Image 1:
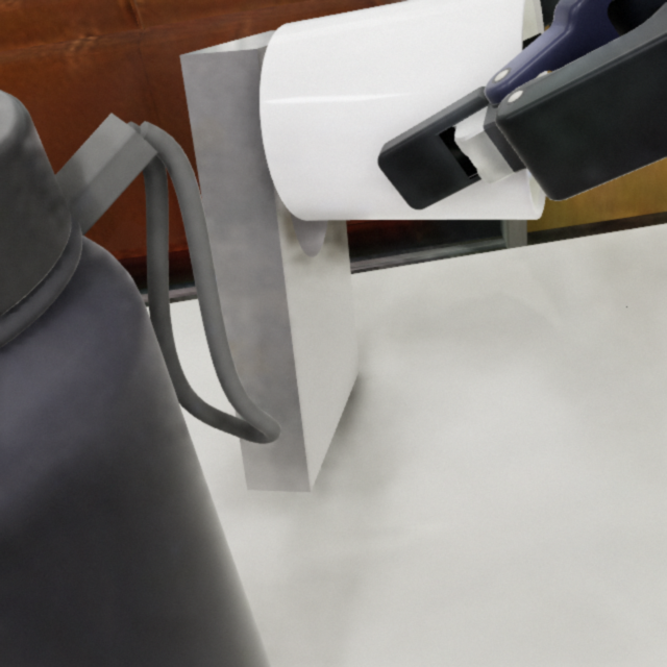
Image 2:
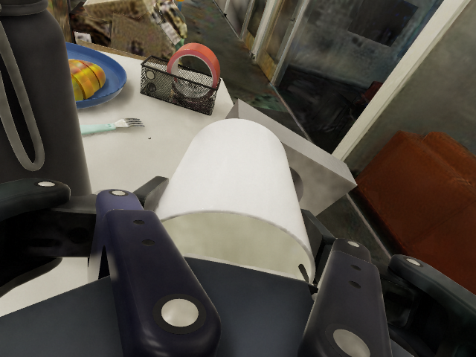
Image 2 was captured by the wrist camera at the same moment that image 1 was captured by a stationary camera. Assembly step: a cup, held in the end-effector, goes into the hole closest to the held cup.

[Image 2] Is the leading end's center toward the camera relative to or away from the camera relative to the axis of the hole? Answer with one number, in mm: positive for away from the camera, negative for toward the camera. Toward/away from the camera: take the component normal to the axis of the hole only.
-36.9
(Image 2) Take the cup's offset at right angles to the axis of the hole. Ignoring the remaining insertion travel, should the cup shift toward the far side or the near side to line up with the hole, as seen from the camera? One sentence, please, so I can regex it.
It should shift toward the far side.
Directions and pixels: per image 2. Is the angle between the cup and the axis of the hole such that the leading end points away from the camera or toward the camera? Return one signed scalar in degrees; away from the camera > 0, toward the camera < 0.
+6.1
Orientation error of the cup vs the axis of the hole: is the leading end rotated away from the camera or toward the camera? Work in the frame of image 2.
away
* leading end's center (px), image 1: (298, 124)
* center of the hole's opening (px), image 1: (309, 166)
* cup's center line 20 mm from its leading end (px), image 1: (354, 119)
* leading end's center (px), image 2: (236, 164)
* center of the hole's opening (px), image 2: (258, 194)
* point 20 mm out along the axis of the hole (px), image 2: (259, 214)
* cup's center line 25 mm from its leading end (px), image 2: (233, 188)
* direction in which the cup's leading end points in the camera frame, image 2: [0.07, -0.60, 0.79]
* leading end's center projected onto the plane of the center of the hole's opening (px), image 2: (236, 158)
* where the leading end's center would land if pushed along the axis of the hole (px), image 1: (281, 125)
